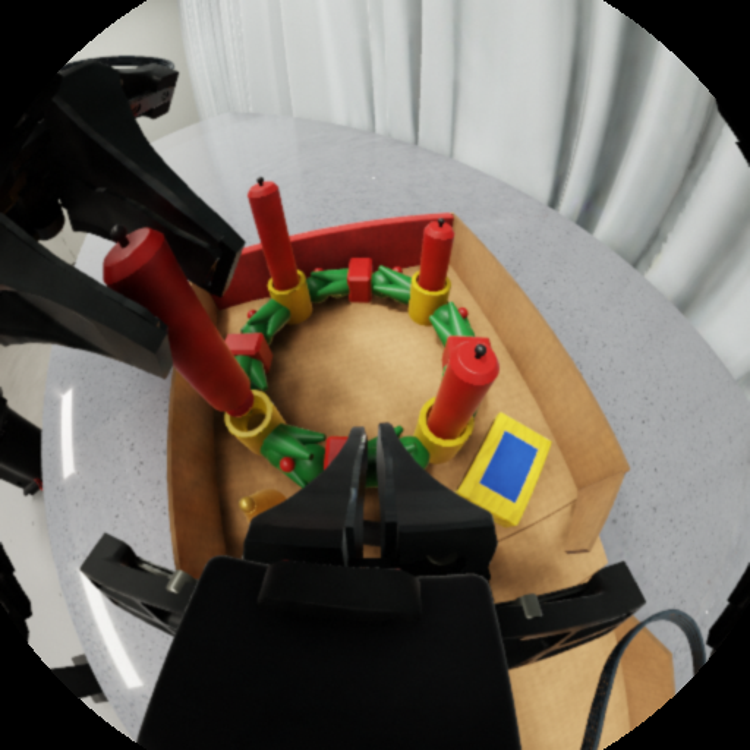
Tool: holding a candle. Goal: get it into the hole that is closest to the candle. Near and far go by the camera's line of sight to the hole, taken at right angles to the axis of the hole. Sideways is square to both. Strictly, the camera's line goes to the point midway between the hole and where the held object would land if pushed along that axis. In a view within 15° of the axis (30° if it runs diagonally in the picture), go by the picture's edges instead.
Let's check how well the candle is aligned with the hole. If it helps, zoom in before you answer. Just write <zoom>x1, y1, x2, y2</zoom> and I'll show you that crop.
<zoom>160, 290, 380, 510</zoom>
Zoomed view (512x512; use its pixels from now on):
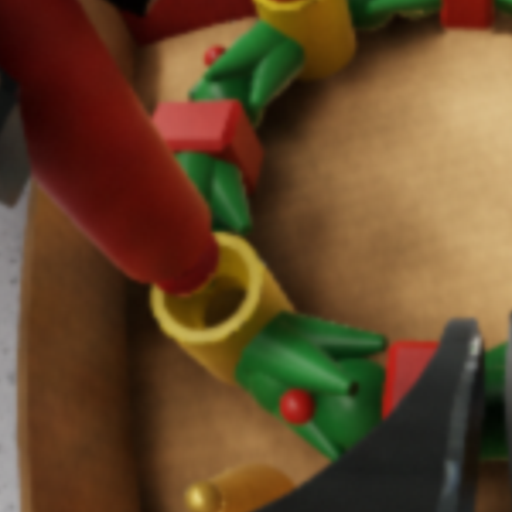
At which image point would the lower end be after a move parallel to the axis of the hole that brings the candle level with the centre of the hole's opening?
[239, 324]
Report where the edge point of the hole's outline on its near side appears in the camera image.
[232, 317]
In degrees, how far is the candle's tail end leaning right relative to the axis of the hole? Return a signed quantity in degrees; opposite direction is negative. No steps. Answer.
-1
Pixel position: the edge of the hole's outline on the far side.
[180, 256]
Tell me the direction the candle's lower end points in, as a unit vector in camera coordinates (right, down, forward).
[0.01, 0.51, 0.86]
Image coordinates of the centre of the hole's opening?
[205, 285]
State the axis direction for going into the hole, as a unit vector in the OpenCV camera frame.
[0.01, 0.53, 0.85]
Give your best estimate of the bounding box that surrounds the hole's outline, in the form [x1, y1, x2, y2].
[163, 243, 250, 330]
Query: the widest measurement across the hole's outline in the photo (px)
94
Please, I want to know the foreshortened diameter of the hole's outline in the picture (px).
79
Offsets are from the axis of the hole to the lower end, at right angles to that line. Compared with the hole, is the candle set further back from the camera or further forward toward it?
Further forward
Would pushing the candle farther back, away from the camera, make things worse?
No
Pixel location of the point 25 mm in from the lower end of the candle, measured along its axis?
[115, 177]
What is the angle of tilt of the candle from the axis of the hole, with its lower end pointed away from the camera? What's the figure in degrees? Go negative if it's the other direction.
1
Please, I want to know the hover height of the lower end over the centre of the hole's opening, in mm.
24.7
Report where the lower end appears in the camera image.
[187, 263]
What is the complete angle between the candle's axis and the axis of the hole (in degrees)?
1
